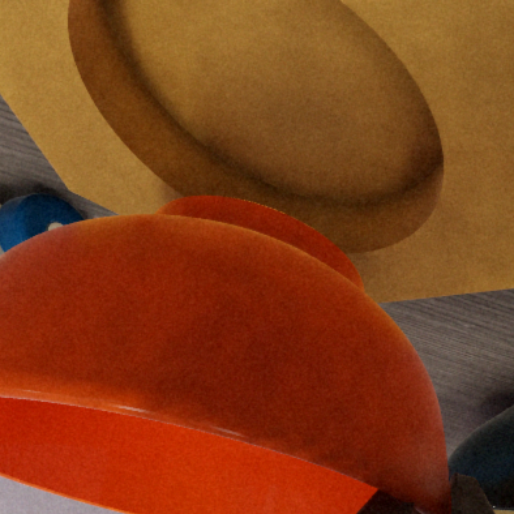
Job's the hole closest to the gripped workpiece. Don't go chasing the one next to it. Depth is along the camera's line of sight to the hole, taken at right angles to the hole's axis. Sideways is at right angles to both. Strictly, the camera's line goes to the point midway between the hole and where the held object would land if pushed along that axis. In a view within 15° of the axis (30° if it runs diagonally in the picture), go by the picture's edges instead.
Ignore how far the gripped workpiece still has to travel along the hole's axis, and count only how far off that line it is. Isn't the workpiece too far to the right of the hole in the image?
Yes

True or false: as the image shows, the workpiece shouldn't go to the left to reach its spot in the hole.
False

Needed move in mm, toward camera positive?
18.1 mm

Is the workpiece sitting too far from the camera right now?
Yes

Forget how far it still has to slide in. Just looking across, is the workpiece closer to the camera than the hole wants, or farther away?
farther away

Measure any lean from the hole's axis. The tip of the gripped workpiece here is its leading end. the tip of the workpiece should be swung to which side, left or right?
right

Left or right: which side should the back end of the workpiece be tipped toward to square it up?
Left

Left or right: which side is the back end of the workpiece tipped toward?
Right
